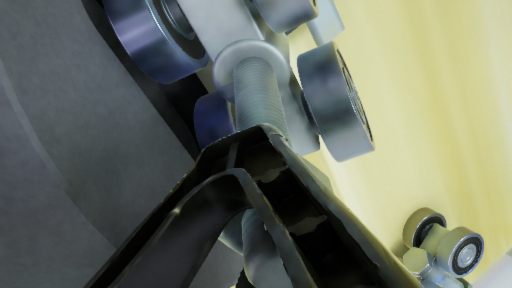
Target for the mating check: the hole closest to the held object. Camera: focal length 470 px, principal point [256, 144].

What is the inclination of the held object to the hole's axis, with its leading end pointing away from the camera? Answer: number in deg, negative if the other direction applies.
-1
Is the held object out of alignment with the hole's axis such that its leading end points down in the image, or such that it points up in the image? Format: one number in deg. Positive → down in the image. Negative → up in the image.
-1
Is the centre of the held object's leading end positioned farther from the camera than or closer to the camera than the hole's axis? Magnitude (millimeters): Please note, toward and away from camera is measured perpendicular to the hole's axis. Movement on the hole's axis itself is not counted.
1.6 mm farther
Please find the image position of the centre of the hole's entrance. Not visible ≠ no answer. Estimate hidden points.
[170, 77]
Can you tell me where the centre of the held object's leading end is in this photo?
[184, 91]
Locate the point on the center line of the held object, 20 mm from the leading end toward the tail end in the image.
[242, 66]
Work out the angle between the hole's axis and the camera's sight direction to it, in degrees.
66
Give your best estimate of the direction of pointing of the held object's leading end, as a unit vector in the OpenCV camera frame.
[-0.89, 0.34, 0.29]
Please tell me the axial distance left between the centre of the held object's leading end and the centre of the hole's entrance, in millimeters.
1.3
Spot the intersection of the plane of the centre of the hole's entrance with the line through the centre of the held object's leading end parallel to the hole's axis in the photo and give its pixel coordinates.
[180, 93]
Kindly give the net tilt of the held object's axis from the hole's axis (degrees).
2
